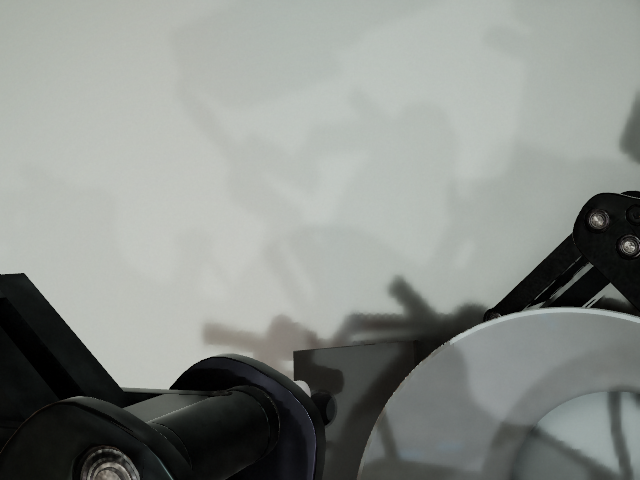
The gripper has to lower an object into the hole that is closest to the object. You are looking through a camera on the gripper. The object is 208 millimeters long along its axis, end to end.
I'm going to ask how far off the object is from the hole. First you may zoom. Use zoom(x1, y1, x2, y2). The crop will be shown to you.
zoom(280, 320, 430, 470)
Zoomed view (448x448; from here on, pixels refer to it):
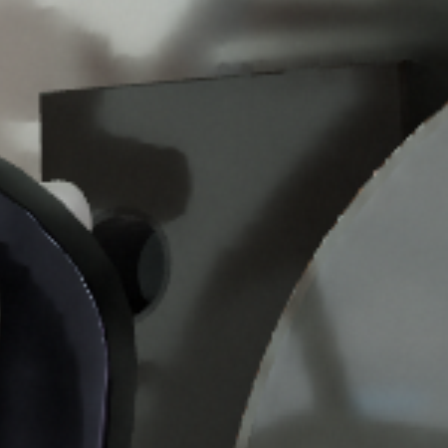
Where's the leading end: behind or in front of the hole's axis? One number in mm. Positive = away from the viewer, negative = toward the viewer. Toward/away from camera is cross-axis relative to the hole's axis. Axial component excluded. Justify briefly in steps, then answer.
Leading end at (59, 224), hole at (120, 267)
Gap along the axis ≈ 29.1 mm
Pushed straight in, it lands at (200, 237)
Its miss has a component of 77.3 px toward the viewer
Scale that way ≈ 8.69 px/mm
Offset = 77.3 / 8.69 = 8.9 mm
So: -8.9
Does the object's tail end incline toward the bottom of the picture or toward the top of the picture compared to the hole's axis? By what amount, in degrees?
Down, 7°
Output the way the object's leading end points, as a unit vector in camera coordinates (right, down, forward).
[0.59, 0.09, 0.80]
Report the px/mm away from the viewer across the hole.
8.5
